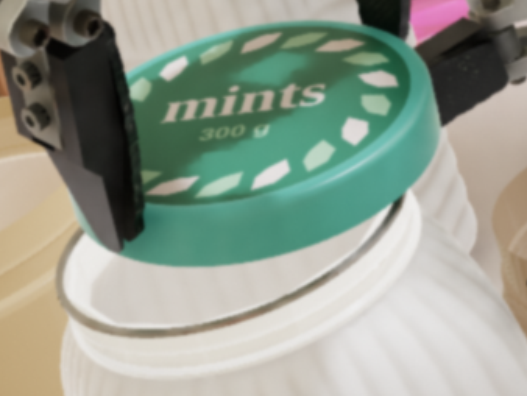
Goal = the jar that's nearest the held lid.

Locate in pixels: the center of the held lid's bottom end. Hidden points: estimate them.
(253,155)
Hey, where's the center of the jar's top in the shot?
(227,221)
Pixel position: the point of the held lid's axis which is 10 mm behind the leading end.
(244,119)
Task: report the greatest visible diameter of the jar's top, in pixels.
371 px
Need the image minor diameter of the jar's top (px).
174 px
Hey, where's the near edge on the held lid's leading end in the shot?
(291,252)
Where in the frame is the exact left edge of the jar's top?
(53,286)
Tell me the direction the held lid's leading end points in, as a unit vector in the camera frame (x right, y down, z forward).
[0.23, 0.82, 0.52]
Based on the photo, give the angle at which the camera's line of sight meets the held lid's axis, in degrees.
60.2 deg
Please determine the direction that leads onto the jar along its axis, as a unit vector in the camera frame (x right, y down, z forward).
[0.32, 0.83, 0.46]
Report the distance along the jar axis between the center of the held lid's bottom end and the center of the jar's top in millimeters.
8 mm
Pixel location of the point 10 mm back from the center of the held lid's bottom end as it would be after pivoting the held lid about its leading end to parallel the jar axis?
(240,119)
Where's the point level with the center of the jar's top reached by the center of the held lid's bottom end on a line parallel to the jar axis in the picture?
(265,185)
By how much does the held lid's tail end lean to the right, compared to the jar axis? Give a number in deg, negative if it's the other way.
4.6
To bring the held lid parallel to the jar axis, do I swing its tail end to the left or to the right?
Left
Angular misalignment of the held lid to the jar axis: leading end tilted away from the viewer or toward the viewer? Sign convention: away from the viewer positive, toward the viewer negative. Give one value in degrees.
4.0
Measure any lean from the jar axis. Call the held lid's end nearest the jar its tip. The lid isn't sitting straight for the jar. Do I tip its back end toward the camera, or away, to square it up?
Away
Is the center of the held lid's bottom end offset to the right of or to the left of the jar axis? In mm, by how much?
Right, 11 mm
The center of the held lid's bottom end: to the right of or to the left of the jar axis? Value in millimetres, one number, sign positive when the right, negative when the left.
11
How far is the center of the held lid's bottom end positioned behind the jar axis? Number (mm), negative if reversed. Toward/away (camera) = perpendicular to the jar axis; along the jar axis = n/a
10
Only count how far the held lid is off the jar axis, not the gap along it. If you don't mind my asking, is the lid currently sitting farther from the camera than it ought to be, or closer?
farther
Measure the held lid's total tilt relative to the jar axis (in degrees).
6.1 deg
